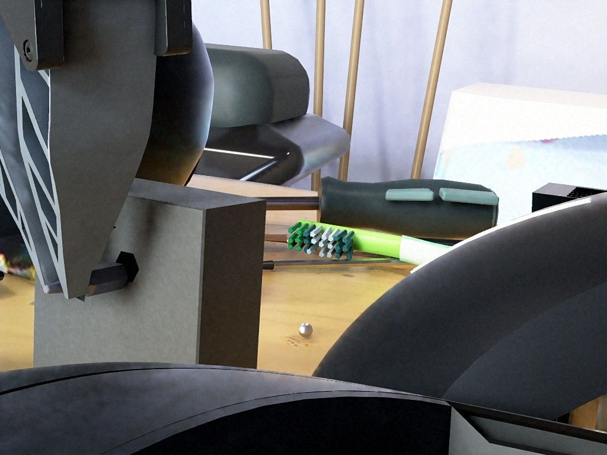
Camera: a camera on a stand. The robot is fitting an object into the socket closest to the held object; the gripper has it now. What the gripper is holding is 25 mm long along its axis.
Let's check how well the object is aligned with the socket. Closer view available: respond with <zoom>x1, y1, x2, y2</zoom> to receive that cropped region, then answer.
<zoom>40, 200, 190, 350</zoom>
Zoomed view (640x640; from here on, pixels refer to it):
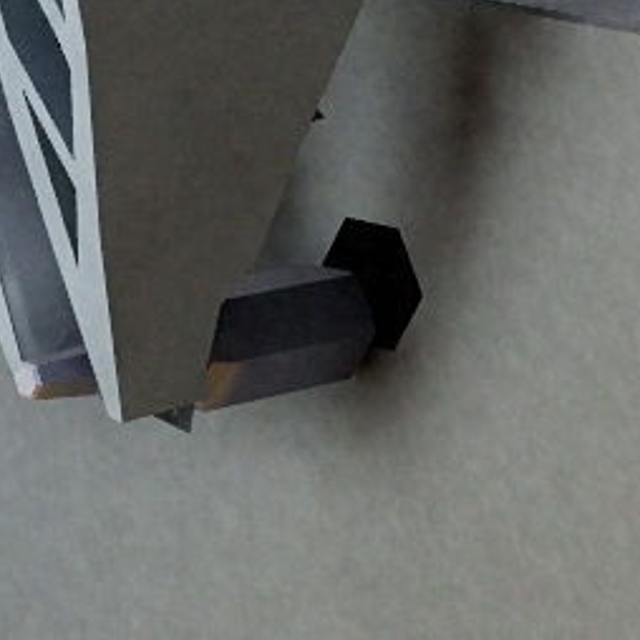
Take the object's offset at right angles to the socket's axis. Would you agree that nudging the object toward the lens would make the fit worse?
No
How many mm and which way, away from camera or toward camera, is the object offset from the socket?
2 mm away from the camera.
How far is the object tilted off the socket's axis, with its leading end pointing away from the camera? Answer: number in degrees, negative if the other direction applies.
2
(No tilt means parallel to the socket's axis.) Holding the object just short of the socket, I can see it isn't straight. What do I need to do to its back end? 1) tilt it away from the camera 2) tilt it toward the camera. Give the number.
1
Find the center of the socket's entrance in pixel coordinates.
[369, 284]
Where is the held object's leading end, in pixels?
[338, 318]
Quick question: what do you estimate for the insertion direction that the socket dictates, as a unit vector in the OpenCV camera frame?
[0.55, -0.11, 0.83]
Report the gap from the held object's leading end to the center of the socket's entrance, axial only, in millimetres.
1 mm
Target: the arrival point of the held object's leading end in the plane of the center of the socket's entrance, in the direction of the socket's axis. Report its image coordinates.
[346, 317]
